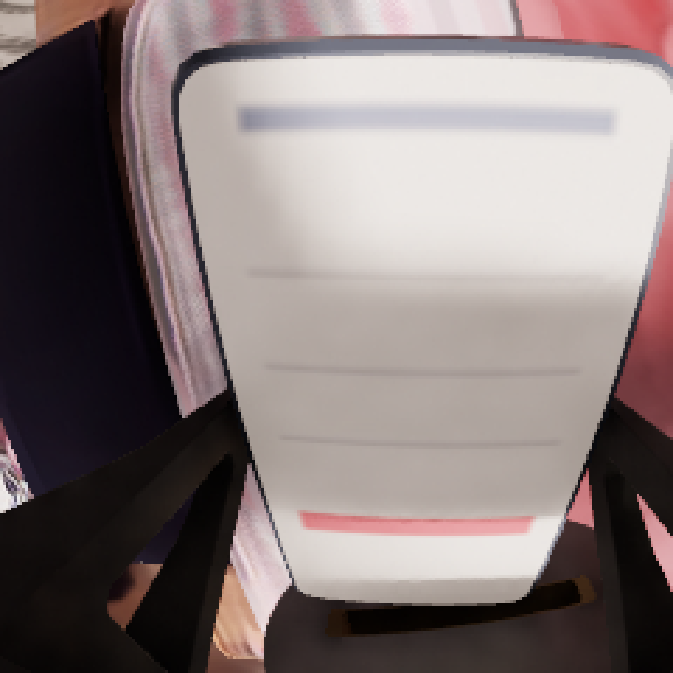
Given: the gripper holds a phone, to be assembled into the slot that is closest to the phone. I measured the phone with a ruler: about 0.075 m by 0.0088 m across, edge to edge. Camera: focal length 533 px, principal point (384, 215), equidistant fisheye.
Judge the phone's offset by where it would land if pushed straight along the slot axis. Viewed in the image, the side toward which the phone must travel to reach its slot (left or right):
Right

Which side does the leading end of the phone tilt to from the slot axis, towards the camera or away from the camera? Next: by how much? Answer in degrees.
Away, 25 deg

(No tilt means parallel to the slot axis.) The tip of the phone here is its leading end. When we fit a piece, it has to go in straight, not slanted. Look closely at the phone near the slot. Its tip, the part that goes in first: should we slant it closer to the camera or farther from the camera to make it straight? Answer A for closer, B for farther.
A

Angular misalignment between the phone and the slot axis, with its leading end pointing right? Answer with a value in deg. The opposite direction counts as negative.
-6

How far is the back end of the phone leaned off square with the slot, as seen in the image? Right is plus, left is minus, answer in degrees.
6°

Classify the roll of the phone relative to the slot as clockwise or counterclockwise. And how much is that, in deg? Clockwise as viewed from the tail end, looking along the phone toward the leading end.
Clockwise, 4 deg

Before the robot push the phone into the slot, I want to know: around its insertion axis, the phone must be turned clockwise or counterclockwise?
Counterclockwise
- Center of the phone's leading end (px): (412, 594)
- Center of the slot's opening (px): (461, 612)
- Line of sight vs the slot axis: 46 deg
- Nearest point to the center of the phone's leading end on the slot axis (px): (459, 591)
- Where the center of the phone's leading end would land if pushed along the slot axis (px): (415, 614)
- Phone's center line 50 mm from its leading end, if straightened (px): (392, 467)
